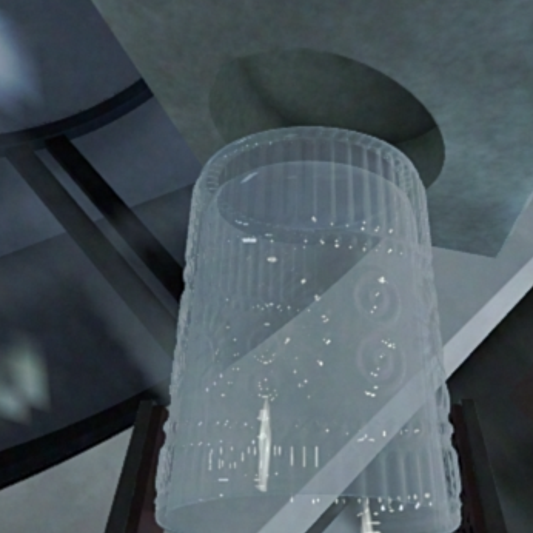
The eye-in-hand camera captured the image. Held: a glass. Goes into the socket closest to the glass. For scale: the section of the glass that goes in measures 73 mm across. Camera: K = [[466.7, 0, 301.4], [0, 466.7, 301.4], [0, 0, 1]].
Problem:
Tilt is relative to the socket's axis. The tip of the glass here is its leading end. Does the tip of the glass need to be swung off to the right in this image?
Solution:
Yes.
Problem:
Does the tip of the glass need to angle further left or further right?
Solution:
Further right
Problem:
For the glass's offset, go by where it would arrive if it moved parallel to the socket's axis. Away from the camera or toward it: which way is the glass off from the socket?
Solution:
away
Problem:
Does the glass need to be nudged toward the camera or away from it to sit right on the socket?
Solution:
Toward it
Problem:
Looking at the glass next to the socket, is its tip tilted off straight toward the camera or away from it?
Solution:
Its tip is tilted off away from the camera.
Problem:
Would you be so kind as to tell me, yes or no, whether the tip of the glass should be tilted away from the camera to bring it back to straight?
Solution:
No
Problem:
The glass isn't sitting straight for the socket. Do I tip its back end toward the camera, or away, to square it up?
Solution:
Away
